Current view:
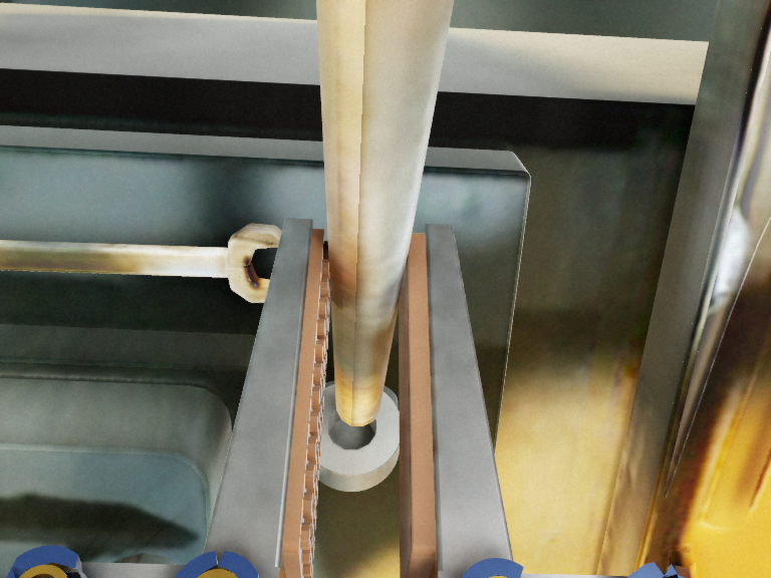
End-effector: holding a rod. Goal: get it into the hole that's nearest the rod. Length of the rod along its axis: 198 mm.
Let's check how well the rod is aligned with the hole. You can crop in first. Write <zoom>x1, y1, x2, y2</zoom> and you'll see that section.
<zoom>250, 280, 450, 480</zoom>
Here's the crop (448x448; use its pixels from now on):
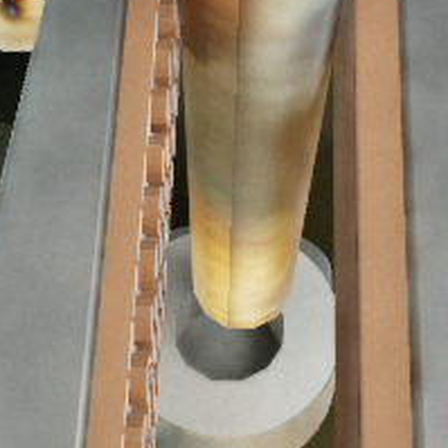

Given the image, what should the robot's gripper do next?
Tilt the rod's rear end 10.6° away from the viewer, pivoting on its leading end. Shift the rod 1.7 mm to the left and 4.7 mm toward the viewer. Then guide it straight in.

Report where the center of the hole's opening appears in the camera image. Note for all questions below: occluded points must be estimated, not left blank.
(228, 328)

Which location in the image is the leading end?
(242, 280)

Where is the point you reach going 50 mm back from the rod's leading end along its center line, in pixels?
(249, 166)

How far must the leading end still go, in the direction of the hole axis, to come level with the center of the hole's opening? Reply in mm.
4.7 mm

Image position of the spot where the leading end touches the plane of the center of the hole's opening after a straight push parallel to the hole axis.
(242, 295)

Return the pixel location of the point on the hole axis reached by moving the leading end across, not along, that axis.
(228, 313)

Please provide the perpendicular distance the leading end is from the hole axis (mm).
5.0 mm
